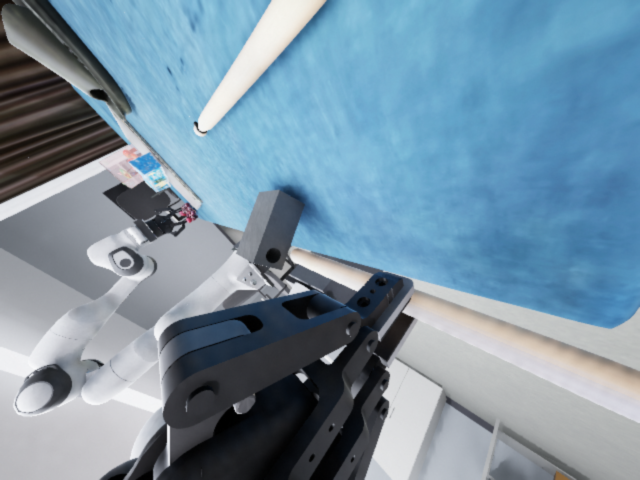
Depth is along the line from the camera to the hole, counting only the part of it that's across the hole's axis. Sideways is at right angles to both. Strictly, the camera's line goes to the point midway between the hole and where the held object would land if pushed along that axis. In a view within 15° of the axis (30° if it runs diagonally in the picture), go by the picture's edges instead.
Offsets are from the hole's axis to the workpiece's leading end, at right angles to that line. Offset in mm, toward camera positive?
-20 mm

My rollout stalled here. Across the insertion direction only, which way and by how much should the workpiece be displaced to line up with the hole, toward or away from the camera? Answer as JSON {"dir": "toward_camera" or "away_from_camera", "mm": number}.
{"dir": "toward_camera", "mm": 20}

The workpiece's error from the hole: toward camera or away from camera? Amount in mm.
Away from camera, 20 mm.

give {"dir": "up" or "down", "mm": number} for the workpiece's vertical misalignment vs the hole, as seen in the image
{"dir": "up", "mm": 9}

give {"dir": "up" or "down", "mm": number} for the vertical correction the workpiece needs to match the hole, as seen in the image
{"dir": "down", "mm": 9}

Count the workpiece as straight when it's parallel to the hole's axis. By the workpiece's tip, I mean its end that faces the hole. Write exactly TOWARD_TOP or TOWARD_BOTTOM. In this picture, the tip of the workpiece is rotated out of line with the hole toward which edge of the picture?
TOWARD_TOP

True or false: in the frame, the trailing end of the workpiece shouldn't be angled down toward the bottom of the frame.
True
